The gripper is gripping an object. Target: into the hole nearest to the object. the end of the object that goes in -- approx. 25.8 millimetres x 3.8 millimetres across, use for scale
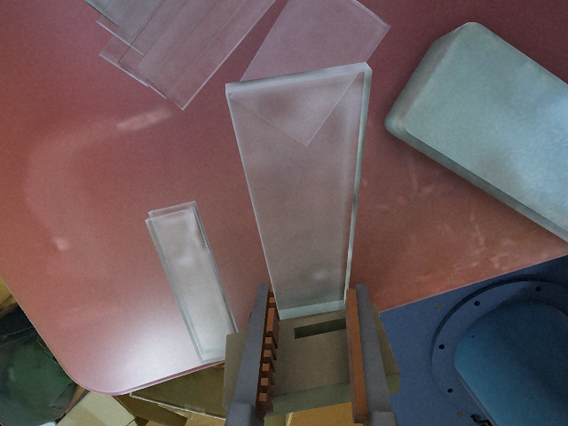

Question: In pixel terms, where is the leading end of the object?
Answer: x=312, y=309

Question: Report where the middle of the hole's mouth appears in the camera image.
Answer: x=325, y=327

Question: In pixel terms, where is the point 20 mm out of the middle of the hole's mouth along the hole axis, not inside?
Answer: x=317, y=301

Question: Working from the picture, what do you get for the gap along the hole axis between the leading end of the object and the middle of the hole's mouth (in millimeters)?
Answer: 15.2 mm

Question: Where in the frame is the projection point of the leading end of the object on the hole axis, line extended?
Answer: x=319, y=308

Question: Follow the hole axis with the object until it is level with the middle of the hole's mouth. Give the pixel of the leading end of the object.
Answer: x=318, y=328

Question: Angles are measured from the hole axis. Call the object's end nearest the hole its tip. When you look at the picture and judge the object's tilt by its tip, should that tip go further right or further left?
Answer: The tip should go further right.

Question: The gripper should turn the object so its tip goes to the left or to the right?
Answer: So the tip goes to the right.

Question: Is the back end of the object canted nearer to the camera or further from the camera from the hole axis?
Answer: Nearer

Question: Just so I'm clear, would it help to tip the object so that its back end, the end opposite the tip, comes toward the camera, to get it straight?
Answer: No

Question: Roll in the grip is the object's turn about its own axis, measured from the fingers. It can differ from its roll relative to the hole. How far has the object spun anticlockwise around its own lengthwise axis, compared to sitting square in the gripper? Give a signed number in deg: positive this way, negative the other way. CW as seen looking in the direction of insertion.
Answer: +11
